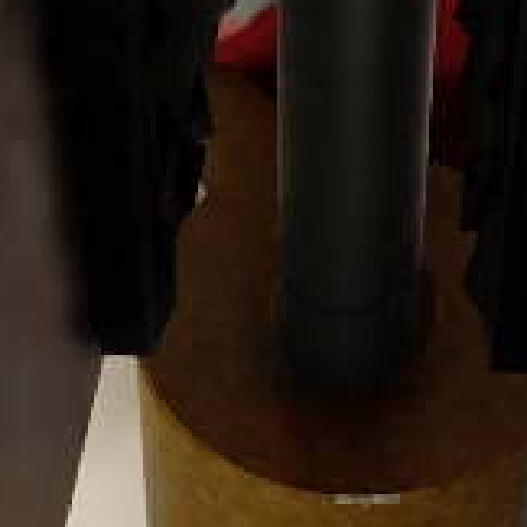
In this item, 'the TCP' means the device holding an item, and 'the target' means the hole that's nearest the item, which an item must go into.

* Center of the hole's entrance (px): (356, 301)
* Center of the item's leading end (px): (348, 336)
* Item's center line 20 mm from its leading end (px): (352, 166)
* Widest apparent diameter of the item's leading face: 137 px
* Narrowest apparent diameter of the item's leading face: 112 px
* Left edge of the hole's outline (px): (270, 298)
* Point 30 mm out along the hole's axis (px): (369, 34)
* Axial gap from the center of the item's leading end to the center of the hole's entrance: 1.1 mm
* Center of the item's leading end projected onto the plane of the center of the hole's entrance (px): (347, 344)
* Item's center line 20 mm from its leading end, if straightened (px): (355, 162)
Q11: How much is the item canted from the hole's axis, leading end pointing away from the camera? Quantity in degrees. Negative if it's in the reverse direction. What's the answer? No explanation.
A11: 1
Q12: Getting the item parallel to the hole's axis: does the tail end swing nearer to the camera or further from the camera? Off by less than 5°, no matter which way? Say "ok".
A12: ok
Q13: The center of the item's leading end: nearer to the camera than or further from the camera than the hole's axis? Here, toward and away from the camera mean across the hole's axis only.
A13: Nearer
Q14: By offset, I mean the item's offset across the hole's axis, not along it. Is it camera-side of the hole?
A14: Yes.
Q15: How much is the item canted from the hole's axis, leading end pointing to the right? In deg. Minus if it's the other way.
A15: 1
